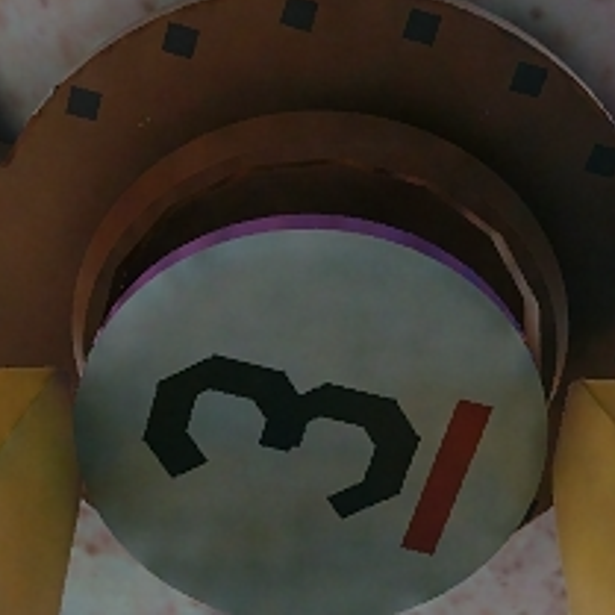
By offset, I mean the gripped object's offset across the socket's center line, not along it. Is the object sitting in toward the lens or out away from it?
in

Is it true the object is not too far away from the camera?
Yes

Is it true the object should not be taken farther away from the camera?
No

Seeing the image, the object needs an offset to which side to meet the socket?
The right

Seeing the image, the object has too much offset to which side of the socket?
The left

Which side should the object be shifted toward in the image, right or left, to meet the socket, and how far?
Right, 0.8 mm
